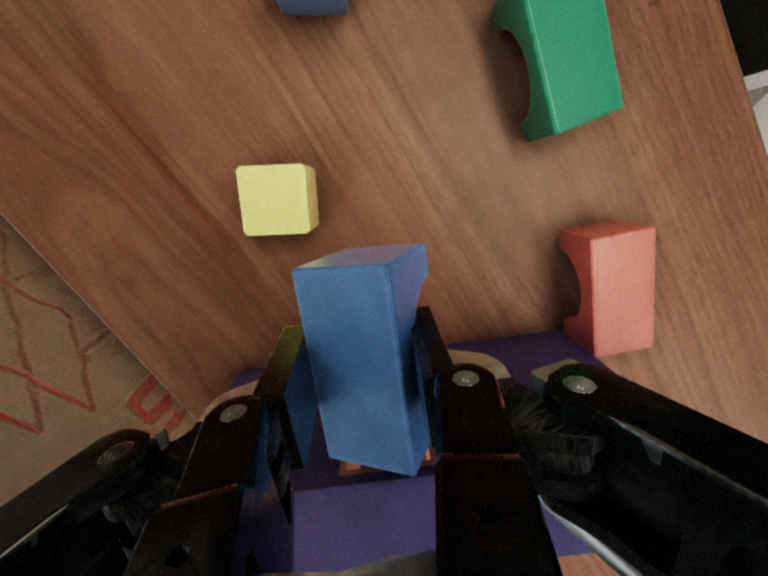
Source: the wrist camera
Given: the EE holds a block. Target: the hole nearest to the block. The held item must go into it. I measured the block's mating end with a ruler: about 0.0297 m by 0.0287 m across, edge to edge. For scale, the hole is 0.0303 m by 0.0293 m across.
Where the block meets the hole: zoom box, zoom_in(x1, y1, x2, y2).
zoom_in(200, 146, 630, 576)
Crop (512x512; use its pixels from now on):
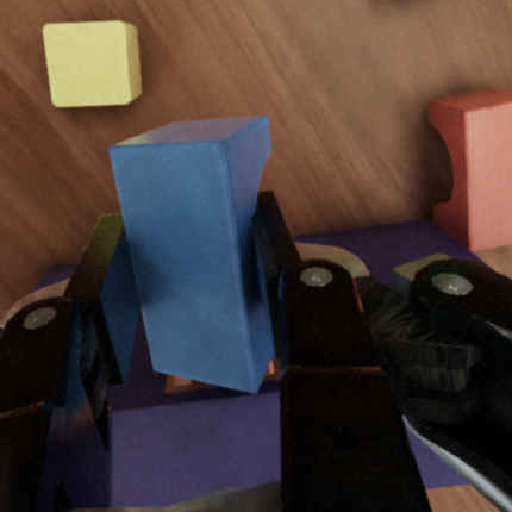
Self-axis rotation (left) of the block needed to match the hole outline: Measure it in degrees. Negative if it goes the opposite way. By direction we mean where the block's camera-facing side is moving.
-25
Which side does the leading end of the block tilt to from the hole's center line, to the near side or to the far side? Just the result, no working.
Near side
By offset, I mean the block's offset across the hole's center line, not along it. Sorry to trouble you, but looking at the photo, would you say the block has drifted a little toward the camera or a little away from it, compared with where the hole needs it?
toward
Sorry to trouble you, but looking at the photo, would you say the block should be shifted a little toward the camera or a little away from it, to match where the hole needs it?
away
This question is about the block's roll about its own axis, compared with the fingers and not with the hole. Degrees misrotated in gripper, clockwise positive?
+26°
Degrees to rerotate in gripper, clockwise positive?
-26°
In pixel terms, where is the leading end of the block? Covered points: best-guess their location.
[225, 344]
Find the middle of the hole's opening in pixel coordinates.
[222, 344]
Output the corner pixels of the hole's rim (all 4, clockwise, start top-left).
[180, 320], [262, 310], [274, 374], [172, 386]
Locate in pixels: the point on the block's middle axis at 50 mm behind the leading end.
[198, 170]
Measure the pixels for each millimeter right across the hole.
3.1
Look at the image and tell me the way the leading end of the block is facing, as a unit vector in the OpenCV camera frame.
[0.13, 0.96, 0.25]
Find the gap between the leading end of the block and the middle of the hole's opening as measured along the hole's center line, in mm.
12.5 mm
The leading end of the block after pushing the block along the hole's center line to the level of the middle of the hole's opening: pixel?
[231, 381]
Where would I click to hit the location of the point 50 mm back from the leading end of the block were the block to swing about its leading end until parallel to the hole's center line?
[199, 171]
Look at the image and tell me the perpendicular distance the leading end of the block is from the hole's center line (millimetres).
16.0 mm
